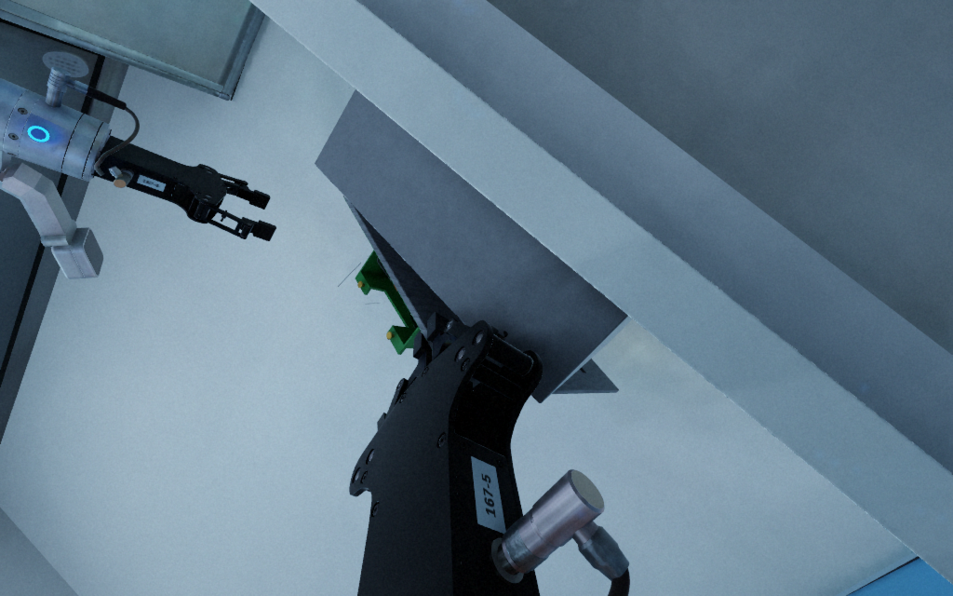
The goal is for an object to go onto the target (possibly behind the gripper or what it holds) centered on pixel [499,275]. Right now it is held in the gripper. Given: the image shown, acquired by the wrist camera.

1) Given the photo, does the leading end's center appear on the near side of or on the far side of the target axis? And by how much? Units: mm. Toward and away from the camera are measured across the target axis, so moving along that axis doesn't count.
Unclear from this view: somewhere between 14.0 mm to the near side and 1.0 mm to the far side. I'd look again from closer, or from another side.
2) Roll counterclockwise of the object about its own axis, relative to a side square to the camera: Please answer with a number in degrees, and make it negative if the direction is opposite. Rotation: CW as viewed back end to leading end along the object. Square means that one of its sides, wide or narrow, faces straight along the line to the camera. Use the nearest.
32.8
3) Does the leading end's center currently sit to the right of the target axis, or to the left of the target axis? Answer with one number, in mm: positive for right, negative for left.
13.4
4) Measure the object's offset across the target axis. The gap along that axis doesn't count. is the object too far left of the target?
no
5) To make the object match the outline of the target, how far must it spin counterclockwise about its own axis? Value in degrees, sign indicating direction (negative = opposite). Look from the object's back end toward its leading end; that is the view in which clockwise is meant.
-16.5
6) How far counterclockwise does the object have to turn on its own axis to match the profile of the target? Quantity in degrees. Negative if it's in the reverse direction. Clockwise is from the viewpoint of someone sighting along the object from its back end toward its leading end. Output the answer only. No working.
-16.5
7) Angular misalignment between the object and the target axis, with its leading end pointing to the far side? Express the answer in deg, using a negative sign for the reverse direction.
-0.5
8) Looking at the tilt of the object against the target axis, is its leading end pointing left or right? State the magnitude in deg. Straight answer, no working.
1.2° right
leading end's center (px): (498, 302)
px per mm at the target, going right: 1.2
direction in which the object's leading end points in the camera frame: [0.61, -0.72, -0.31]
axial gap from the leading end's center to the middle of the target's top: 16.0 mm
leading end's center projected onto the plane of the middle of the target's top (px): (510, 287)
